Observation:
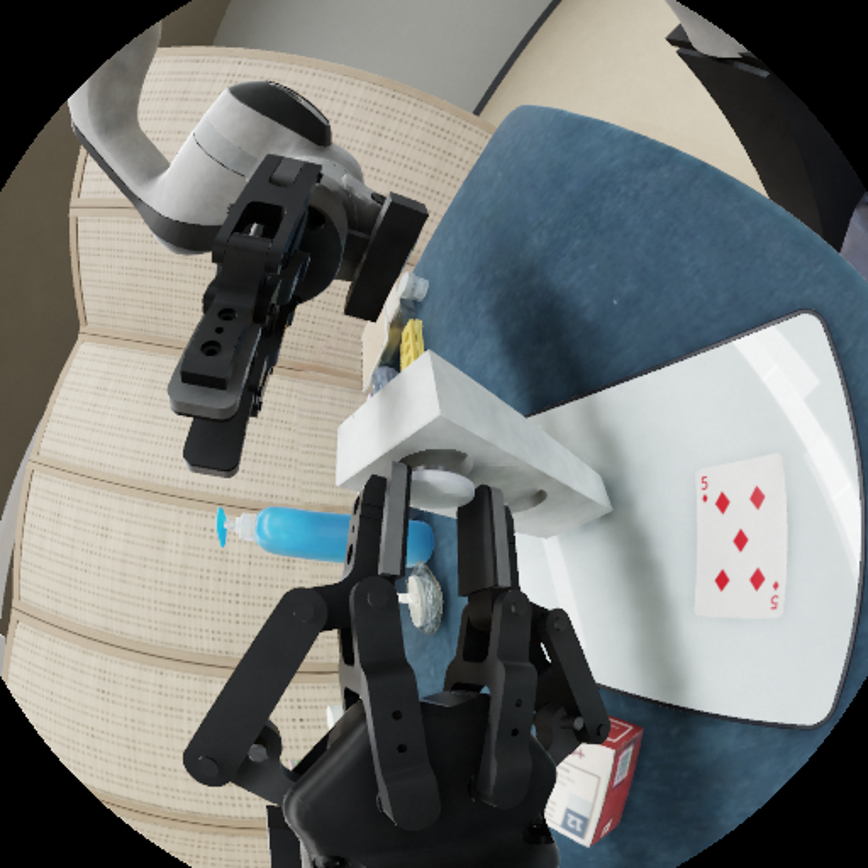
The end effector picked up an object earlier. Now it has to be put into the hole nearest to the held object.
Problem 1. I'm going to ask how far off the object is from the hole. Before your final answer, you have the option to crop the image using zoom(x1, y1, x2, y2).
zoom(340, 380, 510, 550)
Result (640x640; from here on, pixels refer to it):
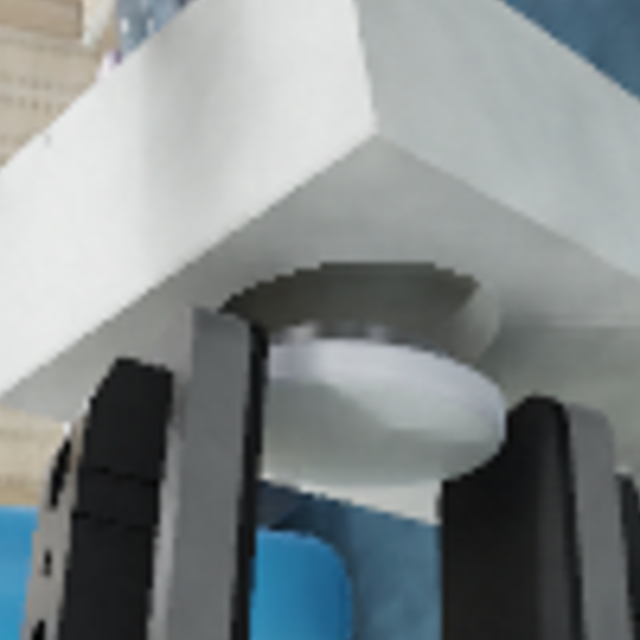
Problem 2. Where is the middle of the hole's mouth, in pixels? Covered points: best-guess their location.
(347, 342)
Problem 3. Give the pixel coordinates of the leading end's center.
(352, 363)
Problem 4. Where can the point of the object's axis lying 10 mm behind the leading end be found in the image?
(346, 460)
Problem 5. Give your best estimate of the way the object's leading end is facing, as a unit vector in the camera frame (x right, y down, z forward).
[0.05, -0.86, 0.50]
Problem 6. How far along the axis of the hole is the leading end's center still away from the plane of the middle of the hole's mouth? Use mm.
3 mm
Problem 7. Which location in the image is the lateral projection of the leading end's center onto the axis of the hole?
(351, 371)
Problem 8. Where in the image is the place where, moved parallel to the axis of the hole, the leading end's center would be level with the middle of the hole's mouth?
(348, 334)
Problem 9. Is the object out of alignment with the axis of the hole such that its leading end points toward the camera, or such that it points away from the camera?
Toward
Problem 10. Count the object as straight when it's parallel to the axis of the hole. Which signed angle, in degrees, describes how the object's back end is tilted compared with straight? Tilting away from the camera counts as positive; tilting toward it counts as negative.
+4°
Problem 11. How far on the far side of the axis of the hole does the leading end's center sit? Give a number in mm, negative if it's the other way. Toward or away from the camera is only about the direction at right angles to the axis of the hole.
-2
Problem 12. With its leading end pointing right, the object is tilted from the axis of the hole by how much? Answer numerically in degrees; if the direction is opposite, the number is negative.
+10
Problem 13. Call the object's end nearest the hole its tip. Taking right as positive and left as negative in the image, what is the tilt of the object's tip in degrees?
10°
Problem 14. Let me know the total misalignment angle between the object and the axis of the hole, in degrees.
11
